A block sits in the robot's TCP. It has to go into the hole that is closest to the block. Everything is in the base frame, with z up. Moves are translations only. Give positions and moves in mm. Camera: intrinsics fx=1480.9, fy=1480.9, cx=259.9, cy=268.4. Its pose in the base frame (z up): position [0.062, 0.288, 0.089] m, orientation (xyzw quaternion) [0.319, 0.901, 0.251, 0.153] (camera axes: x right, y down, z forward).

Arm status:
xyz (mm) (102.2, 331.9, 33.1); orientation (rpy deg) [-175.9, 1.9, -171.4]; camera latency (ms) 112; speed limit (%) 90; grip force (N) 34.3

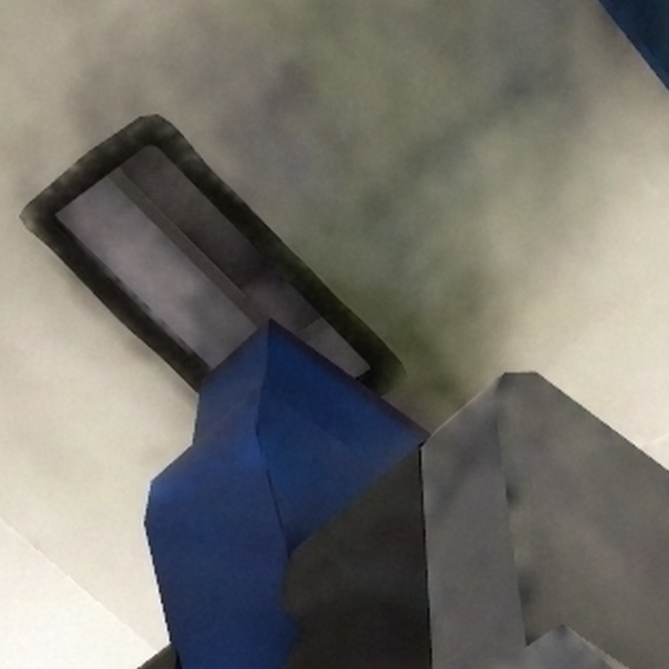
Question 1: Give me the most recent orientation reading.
[-175.9, 1.9, -171.4]
